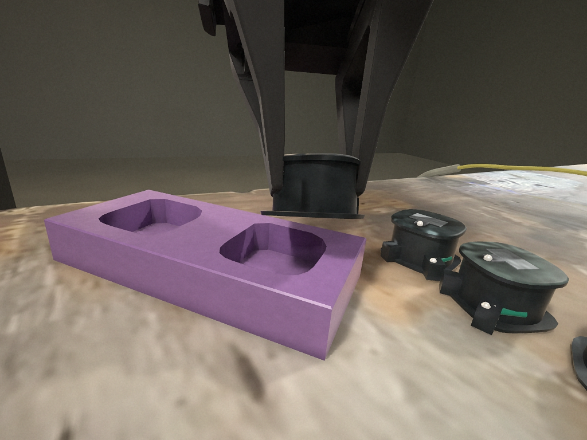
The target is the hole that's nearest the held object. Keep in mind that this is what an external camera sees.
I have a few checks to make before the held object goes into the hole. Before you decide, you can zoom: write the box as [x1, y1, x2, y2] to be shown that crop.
[100, 90, 430, 420]
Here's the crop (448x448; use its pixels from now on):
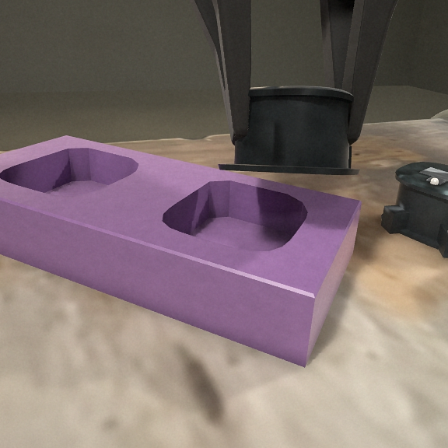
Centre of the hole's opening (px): (240, 210)
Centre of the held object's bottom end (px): (292, 172)
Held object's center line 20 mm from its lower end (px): (295, 101)
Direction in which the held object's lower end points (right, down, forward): [-0.04, 1.00, 0.03]
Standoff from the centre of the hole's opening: 12.9 mm
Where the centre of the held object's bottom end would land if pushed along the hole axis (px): (288, 212)
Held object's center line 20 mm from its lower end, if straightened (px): (300, 102)
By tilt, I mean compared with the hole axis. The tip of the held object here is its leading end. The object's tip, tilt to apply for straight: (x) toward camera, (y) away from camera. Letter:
y
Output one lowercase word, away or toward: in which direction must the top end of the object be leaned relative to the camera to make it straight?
toward
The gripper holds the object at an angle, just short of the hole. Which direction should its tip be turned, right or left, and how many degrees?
Left, 3 degrees
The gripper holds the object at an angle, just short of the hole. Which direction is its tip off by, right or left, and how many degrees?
Right, 3 degrees
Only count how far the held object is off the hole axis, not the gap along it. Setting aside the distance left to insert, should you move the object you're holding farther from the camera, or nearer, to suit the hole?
Nearer
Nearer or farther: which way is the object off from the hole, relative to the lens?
Farther
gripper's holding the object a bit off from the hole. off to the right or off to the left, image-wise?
to the right
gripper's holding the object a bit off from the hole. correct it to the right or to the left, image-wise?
to the left
